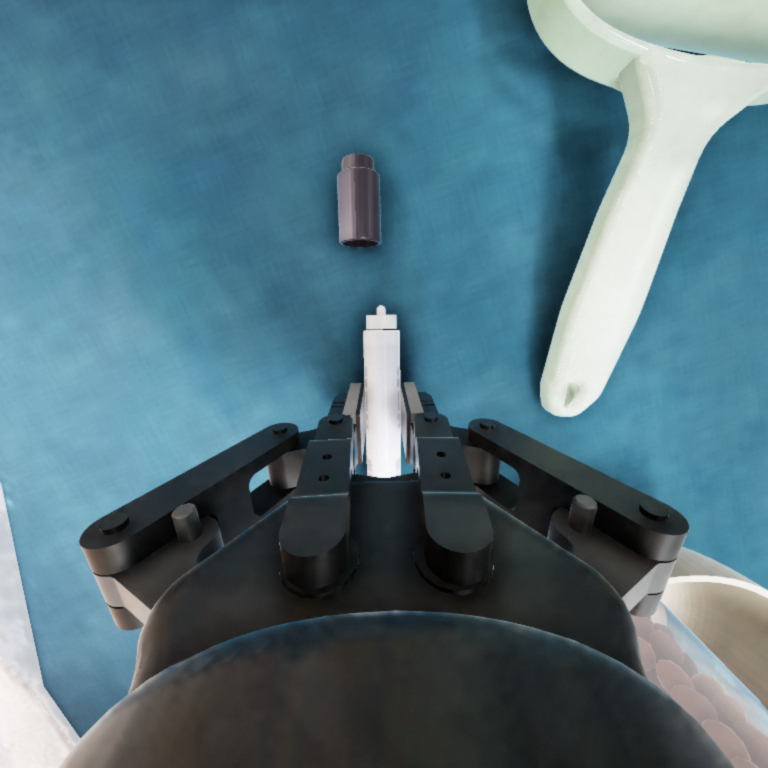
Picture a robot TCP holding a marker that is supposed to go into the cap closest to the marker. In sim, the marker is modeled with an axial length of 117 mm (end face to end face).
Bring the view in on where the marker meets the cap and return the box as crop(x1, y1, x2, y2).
crop(260, 170, 520, 430)
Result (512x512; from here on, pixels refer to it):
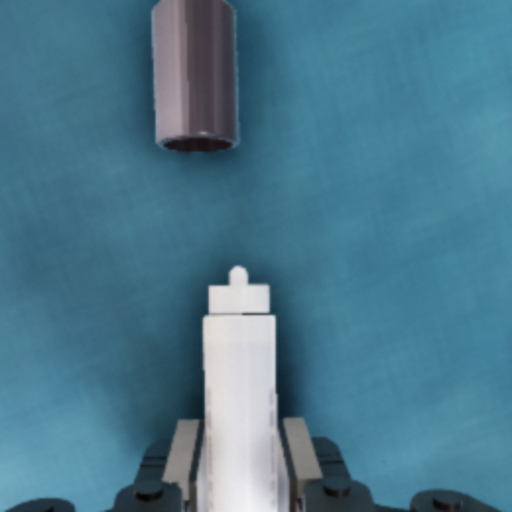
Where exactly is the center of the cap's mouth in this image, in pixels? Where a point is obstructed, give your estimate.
(198, 145)
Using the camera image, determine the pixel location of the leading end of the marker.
(238, 266)
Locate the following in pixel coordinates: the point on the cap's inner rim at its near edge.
(196, 137)
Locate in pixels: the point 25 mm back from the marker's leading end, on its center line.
(240, 374)
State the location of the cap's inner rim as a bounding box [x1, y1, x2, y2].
[163, 137, 233, 151]
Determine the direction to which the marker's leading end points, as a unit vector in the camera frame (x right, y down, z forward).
[-0.02, -0.98, -0.17]
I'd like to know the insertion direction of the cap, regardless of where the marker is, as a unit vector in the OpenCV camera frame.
[-0.02, -0.98, -0.21]
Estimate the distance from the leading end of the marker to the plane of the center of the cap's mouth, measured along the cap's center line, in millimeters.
26
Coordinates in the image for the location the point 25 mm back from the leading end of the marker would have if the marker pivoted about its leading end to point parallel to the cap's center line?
(240, 374)
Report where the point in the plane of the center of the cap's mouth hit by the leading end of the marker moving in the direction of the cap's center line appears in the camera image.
(235, 146)
